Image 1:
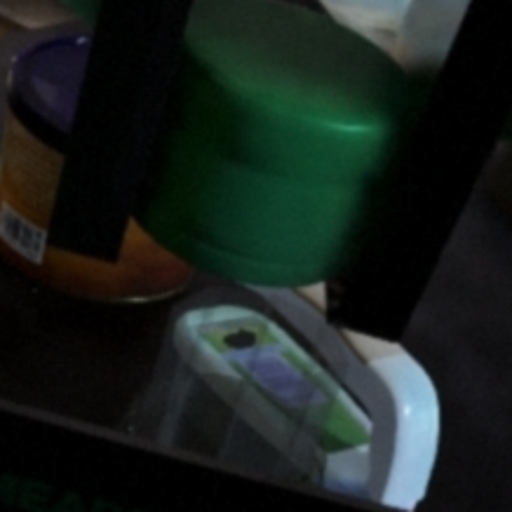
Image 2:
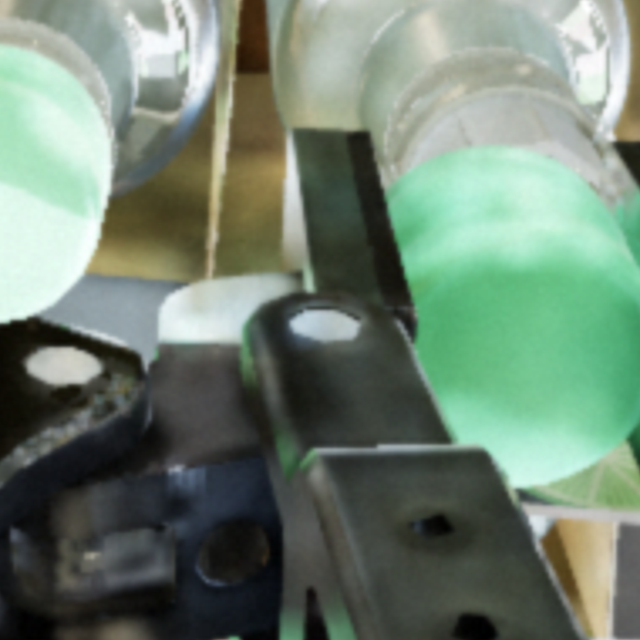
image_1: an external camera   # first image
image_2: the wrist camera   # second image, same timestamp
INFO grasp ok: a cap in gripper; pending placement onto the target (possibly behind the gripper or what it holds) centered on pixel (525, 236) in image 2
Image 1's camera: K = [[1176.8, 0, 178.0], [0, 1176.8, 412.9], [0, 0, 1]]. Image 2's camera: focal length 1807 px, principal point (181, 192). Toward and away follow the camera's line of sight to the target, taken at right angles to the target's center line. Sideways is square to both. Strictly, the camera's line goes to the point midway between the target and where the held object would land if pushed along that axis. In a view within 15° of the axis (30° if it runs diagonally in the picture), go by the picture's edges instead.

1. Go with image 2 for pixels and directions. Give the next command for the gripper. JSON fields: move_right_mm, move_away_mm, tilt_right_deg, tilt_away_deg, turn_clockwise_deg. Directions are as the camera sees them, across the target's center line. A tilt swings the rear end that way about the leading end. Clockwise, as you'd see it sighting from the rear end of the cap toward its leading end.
{"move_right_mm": 5.0, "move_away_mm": 3.7, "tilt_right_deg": 0, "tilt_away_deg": -6, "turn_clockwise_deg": 0}
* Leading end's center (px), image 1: (236, 214)
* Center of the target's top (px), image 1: (260, 334)
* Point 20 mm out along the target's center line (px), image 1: (314, 169)
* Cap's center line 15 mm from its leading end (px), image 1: (283, 85)
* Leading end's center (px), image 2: (481, 268)
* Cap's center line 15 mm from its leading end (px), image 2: (511, 348)
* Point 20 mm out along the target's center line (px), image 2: (560, 313)
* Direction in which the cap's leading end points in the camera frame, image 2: [-0.02, -0.42, 0.91]
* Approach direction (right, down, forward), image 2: [0.03, -0.32, 0.95]
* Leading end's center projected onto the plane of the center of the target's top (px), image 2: (465, 222)
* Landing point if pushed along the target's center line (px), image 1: (206, 316)
